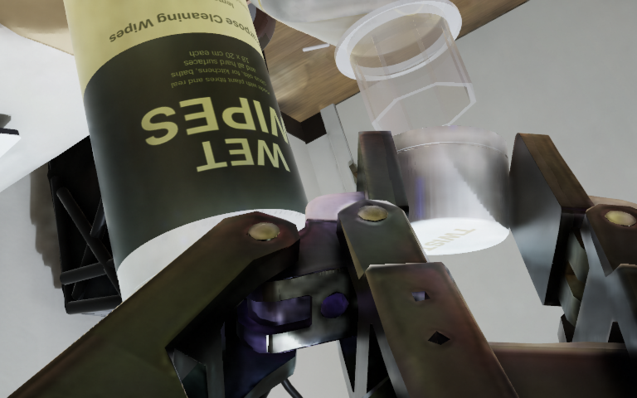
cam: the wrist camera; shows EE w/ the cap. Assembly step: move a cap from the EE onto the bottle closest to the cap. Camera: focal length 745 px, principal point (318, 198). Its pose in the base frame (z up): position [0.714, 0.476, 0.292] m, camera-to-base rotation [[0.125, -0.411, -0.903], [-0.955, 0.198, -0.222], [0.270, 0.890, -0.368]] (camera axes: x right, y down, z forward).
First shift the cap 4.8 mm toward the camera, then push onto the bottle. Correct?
No. Swing the cap's rear end 15° right, pivoting on its leading end. Then make that move, and push it straight on.
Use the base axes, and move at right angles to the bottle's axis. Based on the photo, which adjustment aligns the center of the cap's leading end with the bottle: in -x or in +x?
+x
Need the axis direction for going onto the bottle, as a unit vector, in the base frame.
[0.00, 0.00, -1.00]
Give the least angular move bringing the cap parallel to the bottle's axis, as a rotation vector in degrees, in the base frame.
[15, 5, 0]
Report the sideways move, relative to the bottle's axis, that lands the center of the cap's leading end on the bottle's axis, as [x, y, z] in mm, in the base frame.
[4.5, 1.6, 0.0]
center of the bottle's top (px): (425, 112)
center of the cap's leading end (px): (438, 153)
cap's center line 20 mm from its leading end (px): (444, 232)
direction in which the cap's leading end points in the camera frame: [-0.01, -0.94, 0.33]
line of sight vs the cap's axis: 67°
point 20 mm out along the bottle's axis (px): (453, 185)
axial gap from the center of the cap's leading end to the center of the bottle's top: 9.2 mm
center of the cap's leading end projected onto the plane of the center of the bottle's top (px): (426, 120)
